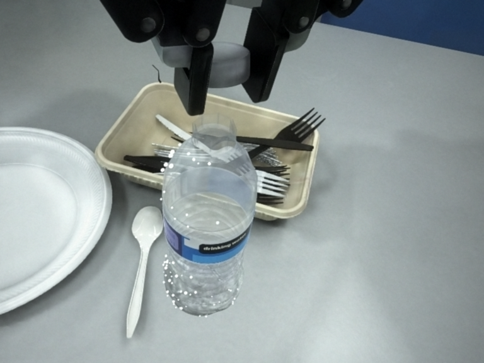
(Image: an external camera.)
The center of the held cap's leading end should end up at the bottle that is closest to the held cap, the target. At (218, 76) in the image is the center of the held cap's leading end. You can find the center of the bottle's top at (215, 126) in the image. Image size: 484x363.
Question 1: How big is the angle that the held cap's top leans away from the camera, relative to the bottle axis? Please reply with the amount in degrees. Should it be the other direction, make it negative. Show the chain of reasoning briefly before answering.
If it were straight, the held cap would be seen about 56° from end-on
It's seen about 69° from end-on
Its top leans 69 - 56 = 13° away from the camera, so its lower end points toward the camera
=> 13
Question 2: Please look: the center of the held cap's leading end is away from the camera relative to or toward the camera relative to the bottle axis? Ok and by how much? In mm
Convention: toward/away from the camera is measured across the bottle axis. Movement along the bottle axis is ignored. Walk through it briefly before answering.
Lower end at (218, 76), bottle at (215, 126)
Gap along the axis ≈ 32.8 mm
Pushed straight on, it lands at (214, 129)
Its miss has a component of 3.2 px toward the camera
Scale that way ≈ 1.24 px/mm
Offset = 3.2 / 1.24 = 2.6 mm
=> Toward, 2.6 mm
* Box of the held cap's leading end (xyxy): [186, 65, 249, 89]
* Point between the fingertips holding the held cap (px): (221, 94)
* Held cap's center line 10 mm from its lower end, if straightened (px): (219, 57)
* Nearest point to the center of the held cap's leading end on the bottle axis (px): (219, 73)
